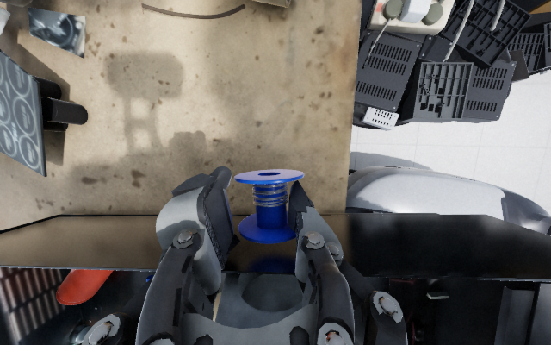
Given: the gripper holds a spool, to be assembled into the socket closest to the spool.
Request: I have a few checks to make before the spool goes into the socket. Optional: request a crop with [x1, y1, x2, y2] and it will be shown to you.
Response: [120, 70, 380, 330]
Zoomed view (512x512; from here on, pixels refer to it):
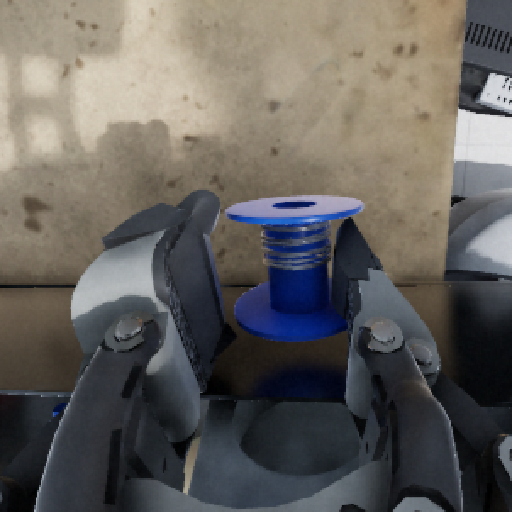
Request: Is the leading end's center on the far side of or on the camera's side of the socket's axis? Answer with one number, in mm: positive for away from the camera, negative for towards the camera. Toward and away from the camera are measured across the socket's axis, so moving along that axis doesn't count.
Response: 9
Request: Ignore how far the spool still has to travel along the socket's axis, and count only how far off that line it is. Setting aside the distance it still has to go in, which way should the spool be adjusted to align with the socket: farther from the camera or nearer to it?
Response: Nearer
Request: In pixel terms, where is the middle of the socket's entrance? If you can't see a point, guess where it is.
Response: (305, 406)
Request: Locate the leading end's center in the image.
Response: (299, 305)
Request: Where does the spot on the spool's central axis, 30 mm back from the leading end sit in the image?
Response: (295, 226)
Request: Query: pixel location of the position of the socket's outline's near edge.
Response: (308, 475)
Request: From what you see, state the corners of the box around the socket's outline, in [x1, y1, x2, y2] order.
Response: [232, 362, 376, 475]
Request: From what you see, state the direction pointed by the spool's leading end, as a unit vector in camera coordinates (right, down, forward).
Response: [0.05, 0.99, 0.15]
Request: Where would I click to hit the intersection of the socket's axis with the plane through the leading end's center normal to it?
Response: (300, 316)
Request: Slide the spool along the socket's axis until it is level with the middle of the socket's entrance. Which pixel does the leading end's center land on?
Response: (304, 388)
